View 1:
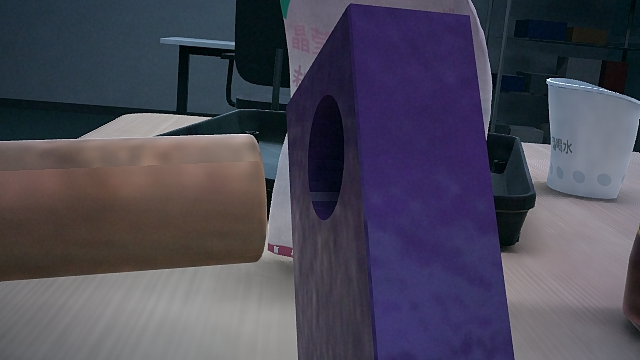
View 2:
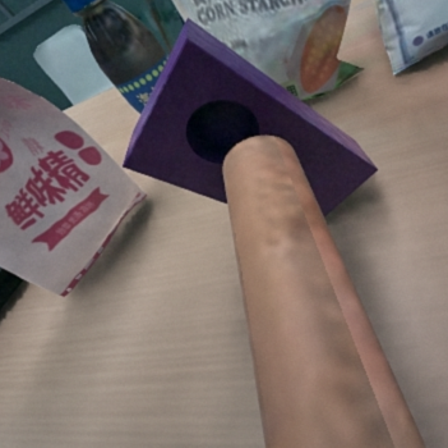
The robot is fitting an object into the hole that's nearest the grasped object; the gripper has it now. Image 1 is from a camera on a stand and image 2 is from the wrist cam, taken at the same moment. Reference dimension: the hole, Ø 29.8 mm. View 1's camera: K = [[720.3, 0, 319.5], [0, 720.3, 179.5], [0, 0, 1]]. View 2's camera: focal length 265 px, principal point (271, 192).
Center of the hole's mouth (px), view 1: (324, 157)
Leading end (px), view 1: (256, 197)
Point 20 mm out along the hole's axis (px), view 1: (241, 154)
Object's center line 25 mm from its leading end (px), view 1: (139, 203)
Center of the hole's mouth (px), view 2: (223, 134)
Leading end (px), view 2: (259, 164)
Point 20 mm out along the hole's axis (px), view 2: (228, 164)
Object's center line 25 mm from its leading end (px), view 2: (274, 216)
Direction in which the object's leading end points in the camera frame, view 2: [-0.23, -0.73, 0.64]
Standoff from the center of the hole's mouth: 18 mm
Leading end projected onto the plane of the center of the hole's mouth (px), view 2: (252, 139)
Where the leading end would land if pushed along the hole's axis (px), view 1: (332, 199)

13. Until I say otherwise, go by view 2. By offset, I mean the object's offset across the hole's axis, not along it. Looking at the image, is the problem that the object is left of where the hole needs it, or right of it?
It's right of it.

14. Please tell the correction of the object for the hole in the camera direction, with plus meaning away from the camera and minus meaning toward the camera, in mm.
-5 mm

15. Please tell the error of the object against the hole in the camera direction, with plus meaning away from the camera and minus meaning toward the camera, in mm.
+5 mm

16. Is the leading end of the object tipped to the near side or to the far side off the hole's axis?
Near side

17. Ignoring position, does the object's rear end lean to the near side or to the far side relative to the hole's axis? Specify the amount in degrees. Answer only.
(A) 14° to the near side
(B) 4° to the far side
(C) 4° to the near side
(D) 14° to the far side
B
